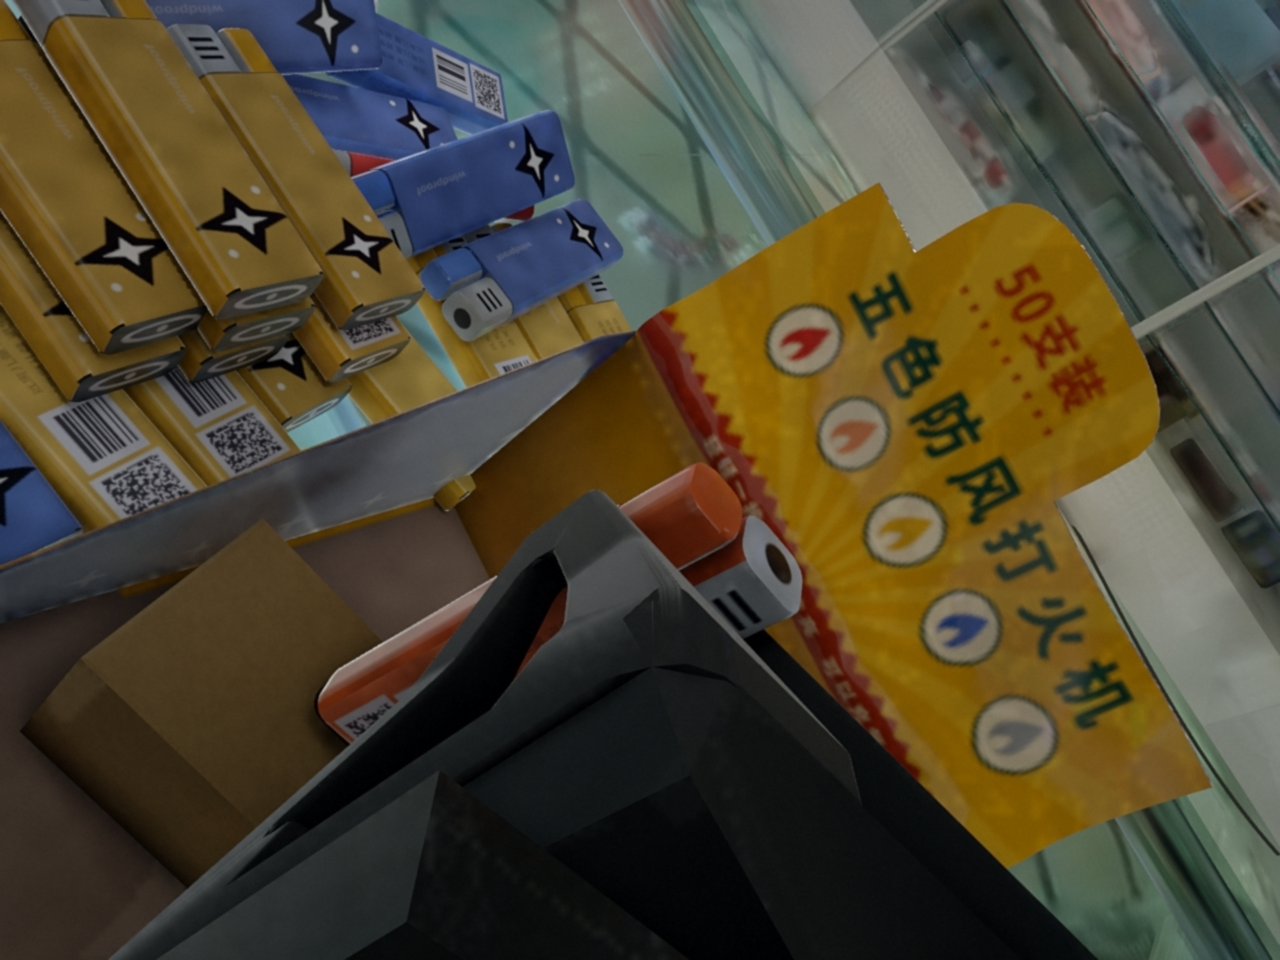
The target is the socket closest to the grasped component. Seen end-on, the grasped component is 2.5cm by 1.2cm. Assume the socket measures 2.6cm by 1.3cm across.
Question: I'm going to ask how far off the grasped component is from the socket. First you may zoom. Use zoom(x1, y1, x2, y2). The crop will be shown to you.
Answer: zoom(160, 290, 830, 960)
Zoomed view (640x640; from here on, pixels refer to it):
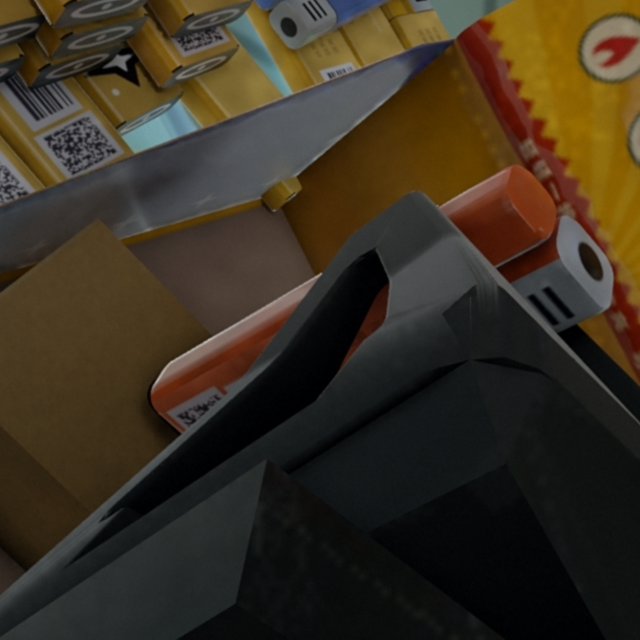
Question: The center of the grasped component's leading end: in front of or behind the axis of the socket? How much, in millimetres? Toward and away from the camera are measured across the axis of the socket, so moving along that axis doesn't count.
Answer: In front, 3.2 mm
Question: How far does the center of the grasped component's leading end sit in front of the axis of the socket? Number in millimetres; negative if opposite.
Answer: 3.2
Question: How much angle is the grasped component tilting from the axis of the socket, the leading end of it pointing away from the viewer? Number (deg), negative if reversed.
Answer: -12
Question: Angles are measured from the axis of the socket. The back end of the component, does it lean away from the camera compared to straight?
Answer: Yes
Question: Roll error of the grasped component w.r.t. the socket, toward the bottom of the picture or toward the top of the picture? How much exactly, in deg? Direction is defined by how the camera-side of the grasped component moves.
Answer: Down, 8 degrees
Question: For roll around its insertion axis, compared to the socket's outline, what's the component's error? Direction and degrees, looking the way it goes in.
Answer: Counterclockwise 8°
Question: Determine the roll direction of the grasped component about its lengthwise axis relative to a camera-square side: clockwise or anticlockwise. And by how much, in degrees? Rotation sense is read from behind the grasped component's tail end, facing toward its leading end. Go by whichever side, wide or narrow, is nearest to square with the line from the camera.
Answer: Anticlockwise, 28 degrees
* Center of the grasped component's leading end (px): (206, 420)
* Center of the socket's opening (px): (209, 420)
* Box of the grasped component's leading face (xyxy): [141, 354, 265, 488]
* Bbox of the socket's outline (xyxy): [138, 349, 275, 493]
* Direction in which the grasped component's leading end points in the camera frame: [-0.76, 0.45, 0.48]
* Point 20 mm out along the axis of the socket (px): (262, 389)
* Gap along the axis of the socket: 4.4 mm
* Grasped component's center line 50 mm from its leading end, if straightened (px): (359, 331)
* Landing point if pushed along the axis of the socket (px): (196, 427)
